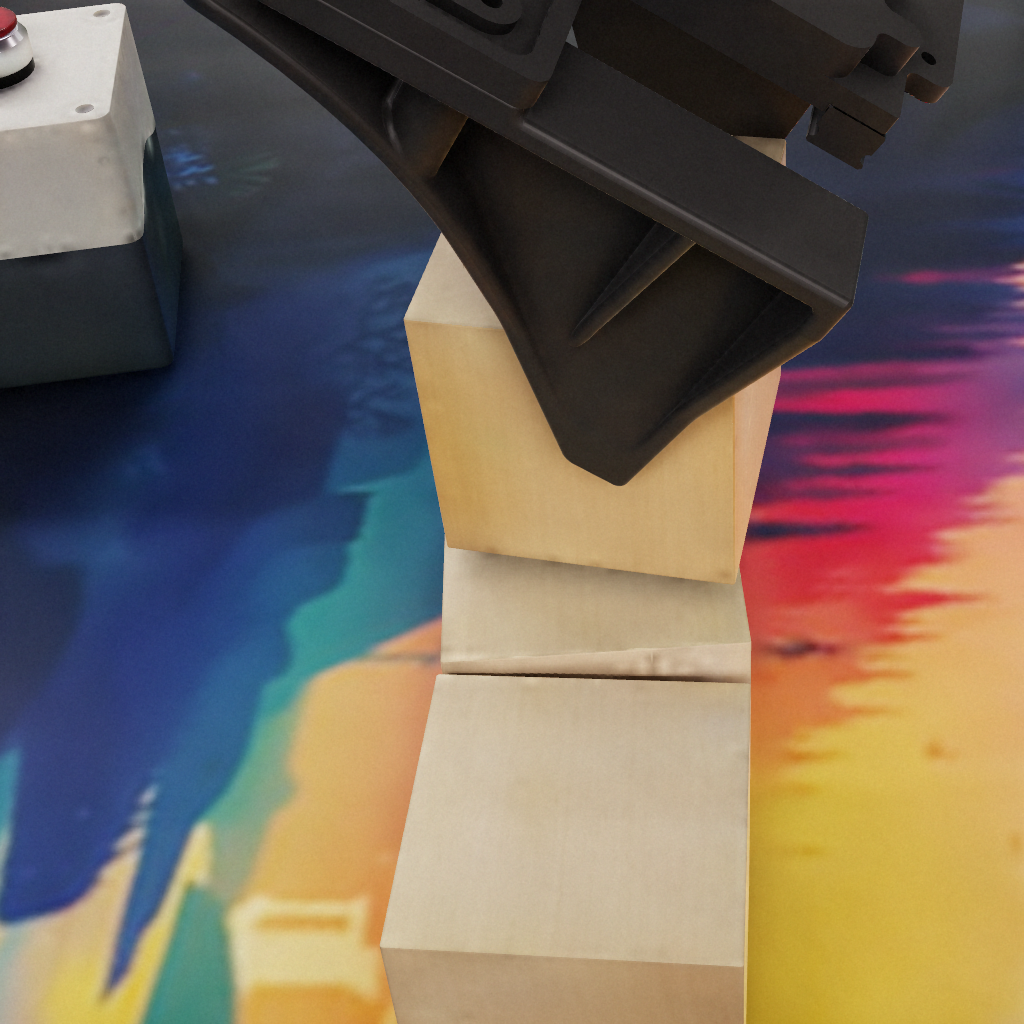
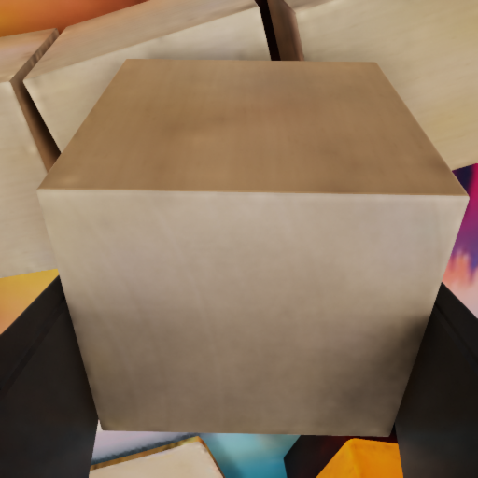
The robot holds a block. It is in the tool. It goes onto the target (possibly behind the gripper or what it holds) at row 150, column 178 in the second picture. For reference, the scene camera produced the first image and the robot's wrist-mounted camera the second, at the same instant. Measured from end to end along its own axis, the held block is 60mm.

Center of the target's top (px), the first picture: x=588, y=544
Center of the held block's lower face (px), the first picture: x=619, y=458
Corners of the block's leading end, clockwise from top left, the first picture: x=519, y=348, x=781, y=374, x=734, y=586, x=446, y=548
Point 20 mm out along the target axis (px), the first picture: x=582, y=466
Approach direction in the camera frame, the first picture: [0.09, 0.75, 0.65]
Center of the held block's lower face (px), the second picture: x=248, y=168
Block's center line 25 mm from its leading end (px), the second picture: x=248, y=222
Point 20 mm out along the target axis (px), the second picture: x=178, y=186
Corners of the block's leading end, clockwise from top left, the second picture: x=125, y=57, x=377, y=61, x=344, y=254, x=149, y=251
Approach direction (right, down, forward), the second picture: [-0.10, -0.58, 0.81]
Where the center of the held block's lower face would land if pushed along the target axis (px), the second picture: x=245, y=156
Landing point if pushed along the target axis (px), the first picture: x=621, y=486

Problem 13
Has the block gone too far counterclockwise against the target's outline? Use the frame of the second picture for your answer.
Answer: No

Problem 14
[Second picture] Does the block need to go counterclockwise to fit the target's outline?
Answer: Yes

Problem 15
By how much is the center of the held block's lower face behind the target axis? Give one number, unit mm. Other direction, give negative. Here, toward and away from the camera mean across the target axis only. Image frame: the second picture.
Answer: +4.3

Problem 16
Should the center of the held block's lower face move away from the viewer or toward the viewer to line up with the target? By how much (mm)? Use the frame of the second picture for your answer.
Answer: 4.3 mm toward
